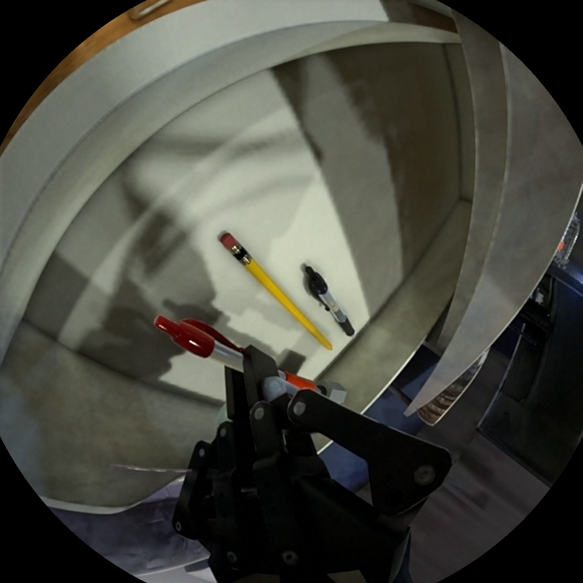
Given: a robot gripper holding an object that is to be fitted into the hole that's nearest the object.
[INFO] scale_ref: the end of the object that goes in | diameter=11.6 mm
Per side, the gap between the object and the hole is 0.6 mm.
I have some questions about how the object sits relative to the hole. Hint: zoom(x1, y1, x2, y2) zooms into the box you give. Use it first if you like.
zoom(260, 350, 360, 450)
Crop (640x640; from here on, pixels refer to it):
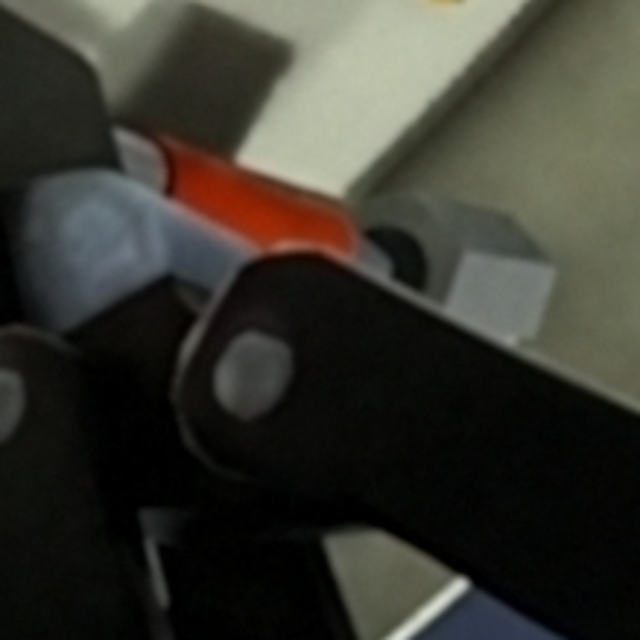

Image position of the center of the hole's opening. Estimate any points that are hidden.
[384, 270]

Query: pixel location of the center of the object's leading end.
[377, 270]

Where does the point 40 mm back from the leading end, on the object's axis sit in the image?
[213, 213]

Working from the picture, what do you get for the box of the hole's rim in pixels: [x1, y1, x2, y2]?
[341, 225, 428, 316]

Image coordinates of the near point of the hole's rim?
[427, 276]

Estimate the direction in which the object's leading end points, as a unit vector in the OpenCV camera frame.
[0.55, 0.51, 0.66]

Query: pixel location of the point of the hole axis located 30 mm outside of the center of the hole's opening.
[279, 255]

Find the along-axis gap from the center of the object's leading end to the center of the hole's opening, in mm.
1.4 mm

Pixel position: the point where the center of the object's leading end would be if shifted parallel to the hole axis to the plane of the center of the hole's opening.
[382, 271]

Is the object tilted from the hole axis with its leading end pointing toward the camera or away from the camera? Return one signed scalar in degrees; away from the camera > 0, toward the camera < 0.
-4

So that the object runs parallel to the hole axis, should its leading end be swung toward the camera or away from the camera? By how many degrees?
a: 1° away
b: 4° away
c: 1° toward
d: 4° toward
b

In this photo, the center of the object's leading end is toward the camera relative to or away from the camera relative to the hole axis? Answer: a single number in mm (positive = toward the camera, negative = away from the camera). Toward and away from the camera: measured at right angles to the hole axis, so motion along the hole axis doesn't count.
-0.2

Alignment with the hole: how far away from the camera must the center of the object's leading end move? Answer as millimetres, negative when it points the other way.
-0.2

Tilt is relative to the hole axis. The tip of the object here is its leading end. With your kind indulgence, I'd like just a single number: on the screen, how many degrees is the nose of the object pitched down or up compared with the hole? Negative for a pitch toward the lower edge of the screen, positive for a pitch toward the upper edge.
-5°

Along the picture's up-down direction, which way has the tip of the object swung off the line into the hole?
Downward

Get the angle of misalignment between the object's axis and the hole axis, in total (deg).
7°
